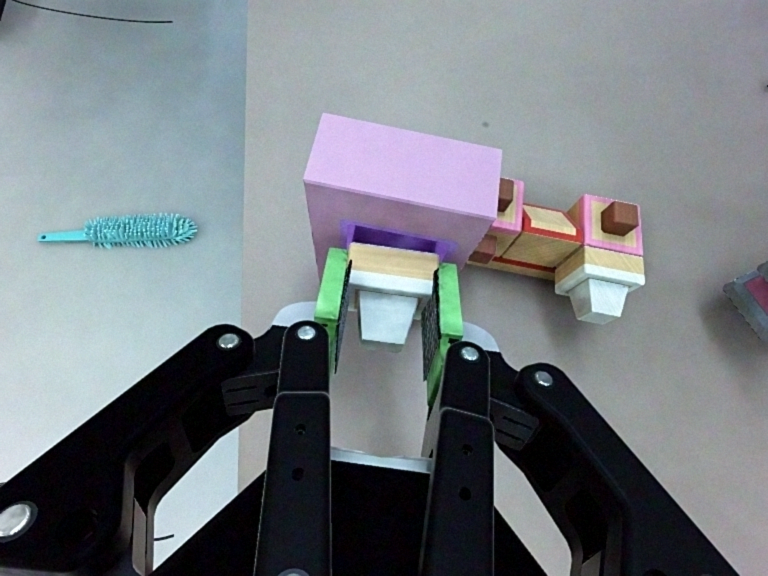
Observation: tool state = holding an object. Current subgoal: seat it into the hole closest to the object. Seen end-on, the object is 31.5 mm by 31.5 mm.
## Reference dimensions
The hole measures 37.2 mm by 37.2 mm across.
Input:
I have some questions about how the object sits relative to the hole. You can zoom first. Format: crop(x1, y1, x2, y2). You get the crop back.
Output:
crop(320, 150, 550, 380)
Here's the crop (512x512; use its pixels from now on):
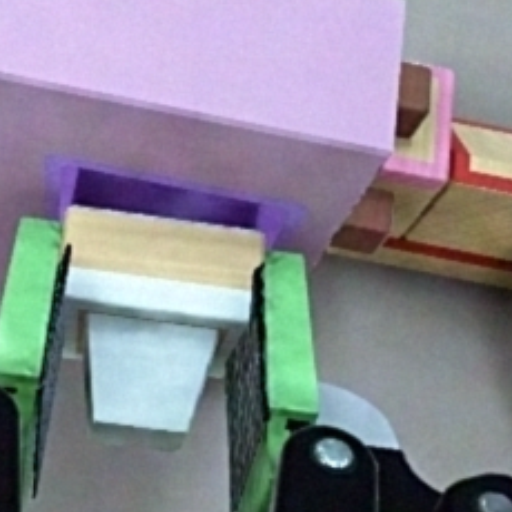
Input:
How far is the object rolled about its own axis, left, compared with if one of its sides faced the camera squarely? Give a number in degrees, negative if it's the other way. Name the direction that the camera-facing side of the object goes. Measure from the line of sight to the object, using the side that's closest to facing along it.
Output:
-3.0
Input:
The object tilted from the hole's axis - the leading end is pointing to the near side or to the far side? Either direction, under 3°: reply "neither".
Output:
neither
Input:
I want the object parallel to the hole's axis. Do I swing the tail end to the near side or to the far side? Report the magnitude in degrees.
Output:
0.7° to the near side
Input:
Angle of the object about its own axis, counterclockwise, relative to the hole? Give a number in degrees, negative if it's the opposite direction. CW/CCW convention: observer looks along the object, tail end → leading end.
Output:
0.5
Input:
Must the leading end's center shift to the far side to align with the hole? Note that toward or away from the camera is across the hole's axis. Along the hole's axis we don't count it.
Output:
Yes
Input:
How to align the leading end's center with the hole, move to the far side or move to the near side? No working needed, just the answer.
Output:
Far side
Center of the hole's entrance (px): [163, 236]
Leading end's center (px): [157, 255]
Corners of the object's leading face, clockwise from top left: [66, 201], [267, 229], [232, 299], [65, 277]
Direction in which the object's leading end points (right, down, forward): [0.11, -0.93, 0.35]
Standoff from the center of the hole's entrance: 5.3 mm
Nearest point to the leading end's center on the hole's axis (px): [158, 263]
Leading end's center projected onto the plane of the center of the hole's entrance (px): [162, 228]
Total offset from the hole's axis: 3.4 mm
